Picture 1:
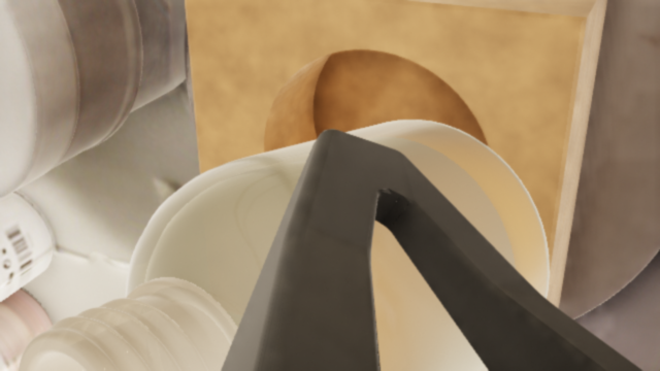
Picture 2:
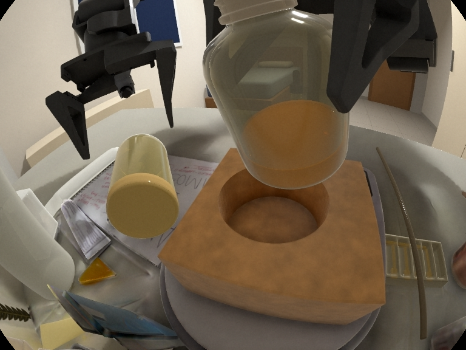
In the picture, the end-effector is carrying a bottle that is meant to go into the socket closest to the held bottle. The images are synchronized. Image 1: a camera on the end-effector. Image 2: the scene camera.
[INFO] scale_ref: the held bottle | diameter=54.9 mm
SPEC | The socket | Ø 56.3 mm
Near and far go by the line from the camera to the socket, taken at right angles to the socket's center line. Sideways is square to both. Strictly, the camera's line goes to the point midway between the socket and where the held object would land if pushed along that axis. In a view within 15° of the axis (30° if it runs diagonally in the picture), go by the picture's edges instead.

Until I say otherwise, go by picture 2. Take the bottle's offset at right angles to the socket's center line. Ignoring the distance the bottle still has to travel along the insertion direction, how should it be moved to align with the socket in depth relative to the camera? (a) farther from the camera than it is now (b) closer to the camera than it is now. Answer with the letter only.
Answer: b
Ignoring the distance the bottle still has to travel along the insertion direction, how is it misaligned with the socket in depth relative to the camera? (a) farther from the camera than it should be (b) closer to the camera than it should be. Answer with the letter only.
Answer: a
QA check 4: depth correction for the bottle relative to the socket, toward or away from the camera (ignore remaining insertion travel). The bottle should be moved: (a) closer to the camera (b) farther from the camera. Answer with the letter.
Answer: a
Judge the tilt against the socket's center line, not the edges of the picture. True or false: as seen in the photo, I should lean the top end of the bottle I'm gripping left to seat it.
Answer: False
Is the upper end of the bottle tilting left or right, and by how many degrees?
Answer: Left, 10.9 degrees
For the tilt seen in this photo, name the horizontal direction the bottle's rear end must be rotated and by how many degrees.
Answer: Right, 10.9°
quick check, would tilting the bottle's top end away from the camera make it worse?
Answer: no
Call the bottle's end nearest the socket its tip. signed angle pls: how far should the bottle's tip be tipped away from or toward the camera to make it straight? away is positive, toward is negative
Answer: -13.4°
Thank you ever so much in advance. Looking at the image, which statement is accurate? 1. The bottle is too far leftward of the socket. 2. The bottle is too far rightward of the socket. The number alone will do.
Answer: 2
